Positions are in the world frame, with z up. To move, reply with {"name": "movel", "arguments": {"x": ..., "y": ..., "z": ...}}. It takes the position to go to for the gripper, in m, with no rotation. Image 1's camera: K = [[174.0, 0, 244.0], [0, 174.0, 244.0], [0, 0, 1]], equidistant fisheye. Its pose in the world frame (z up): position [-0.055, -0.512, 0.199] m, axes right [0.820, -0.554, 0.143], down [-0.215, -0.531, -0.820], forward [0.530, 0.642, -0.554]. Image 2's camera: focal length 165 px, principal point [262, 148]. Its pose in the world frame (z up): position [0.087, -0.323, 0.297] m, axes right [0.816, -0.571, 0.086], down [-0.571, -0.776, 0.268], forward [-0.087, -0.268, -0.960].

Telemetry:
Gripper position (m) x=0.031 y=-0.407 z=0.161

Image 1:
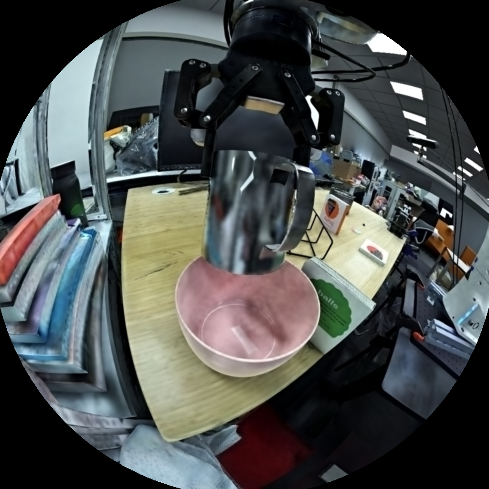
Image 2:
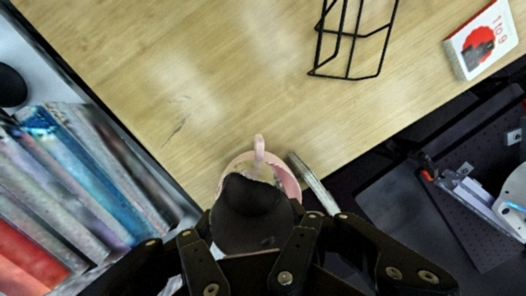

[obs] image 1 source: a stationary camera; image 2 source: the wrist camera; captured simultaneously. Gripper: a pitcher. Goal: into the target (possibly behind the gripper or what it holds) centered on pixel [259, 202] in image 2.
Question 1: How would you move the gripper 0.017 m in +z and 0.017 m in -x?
{"name": "movel", "arguments": {"x": 0.014, "y": -0.407, "z": 0.178}}
